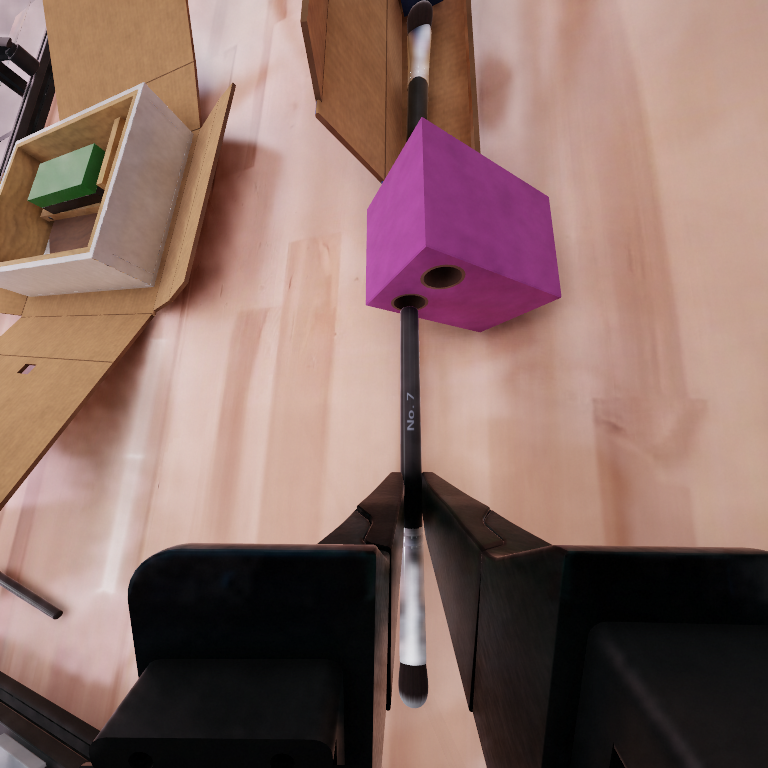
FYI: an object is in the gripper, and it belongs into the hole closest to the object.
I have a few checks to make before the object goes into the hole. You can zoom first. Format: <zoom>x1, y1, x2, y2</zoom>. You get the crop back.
<zoom>360, 280, 480, 400</zoom>
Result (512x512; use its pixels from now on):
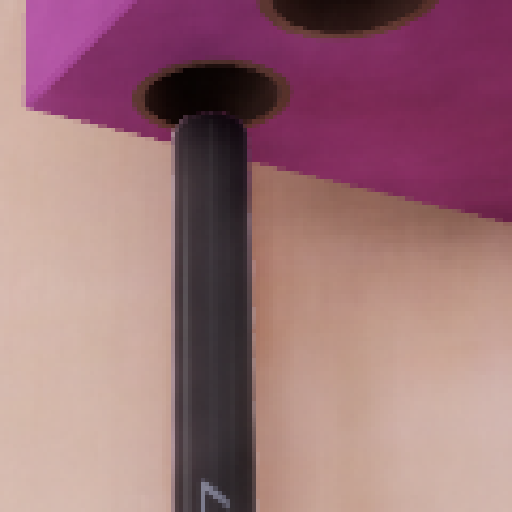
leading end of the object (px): [209, 116]
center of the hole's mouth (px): [211, 98]
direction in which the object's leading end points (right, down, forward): [0.00, -0.99, 0.16]
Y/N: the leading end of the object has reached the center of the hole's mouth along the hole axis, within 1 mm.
no
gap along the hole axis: 3.4 mm
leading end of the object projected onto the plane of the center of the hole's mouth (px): [209, 82]
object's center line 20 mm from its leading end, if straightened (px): [213, 323]
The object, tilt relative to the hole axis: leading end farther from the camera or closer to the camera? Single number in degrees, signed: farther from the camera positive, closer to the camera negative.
-2
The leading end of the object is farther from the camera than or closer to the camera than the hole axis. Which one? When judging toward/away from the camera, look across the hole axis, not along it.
closer
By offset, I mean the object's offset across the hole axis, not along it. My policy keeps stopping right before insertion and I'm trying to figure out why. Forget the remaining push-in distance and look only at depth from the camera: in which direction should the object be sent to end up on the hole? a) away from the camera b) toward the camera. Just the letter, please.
a
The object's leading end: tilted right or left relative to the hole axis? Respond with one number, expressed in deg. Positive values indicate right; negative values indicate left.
0
